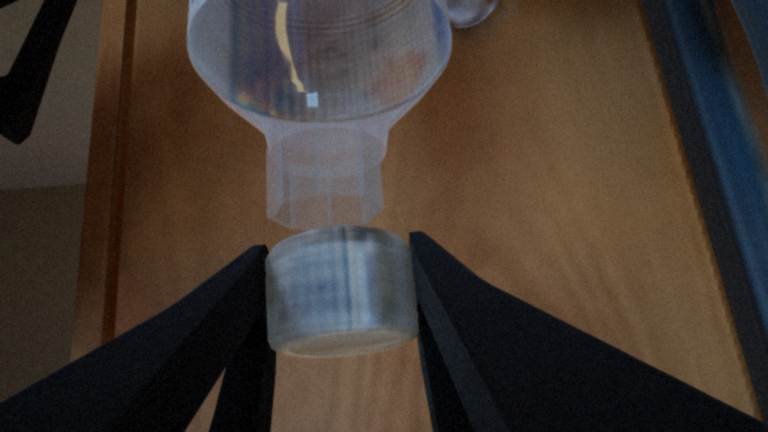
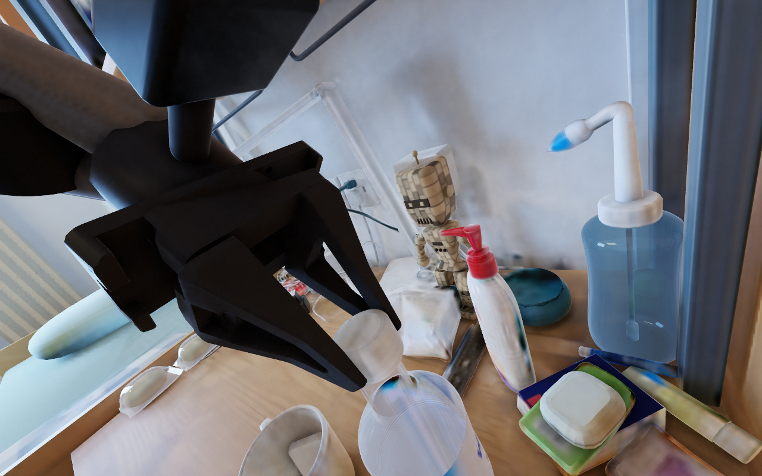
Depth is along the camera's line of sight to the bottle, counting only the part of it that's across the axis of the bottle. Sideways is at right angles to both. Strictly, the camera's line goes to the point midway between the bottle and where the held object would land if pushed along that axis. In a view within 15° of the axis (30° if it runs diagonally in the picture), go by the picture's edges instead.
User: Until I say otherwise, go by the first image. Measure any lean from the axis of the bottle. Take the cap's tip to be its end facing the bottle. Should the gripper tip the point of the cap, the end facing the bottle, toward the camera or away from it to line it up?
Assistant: Toward the camera
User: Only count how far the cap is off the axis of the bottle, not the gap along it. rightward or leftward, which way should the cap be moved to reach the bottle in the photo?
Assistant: leftward
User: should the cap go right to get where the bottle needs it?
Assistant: no
